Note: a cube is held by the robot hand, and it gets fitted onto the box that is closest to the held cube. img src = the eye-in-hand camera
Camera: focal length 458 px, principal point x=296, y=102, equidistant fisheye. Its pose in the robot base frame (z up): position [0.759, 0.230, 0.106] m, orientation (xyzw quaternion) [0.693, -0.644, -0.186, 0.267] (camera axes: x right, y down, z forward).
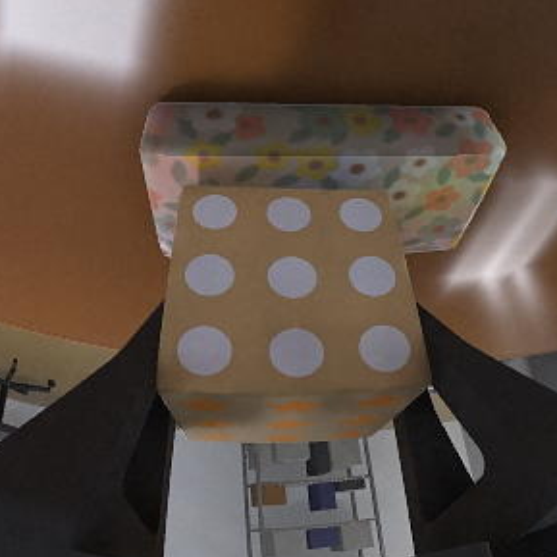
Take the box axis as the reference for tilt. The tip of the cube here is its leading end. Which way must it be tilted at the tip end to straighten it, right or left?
left
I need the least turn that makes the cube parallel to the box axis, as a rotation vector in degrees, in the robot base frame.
[2, 0, 0]
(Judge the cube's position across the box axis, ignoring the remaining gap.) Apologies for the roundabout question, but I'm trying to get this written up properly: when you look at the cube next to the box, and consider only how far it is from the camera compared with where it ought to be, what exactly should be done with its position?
Move it closer to the camera
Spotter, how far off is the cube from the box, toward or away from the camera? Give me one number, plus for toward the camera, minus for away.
-5.3 mm
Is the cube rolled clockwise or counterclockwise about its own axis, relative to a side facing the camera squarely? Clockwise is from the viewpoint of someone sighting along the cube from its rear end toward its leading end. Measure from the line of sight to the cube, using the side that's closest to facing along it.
clockwise
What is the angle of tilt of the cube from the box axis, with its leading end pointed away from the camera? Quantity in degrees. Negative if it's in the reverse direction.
1
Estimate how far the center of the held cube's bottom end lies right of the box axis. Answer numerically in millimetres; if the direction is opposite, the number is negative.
-15.2
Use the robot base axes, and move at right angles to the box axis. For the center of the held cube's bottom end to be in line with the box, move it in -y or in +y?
-y
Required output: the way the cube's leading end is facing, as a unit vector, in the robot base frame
[0.00, -0.03, -1.00]
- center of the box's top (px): x=327, y=213
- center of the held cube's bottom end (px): x=280, y=246
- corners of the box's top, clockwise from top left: x=137, y=147, x=511, y=147, x=455, y=251, x=162, y=260
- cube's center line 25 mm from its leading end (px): x=283, y=320
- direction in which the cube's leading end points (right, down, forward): [-0.05, -0.61, 0.79]
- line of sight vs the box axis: 52 degrees
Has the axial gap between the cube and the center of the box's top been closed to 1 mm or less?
no
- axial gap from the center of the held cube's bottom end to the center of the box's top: 6.2 mm
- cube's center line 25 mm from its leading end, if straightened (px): x=286, y=320
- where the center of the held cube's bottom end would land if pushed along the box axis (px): x=278, y=229
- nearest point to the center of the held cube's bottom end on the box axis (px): x=329, y=230
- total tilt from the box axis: 2 degrees
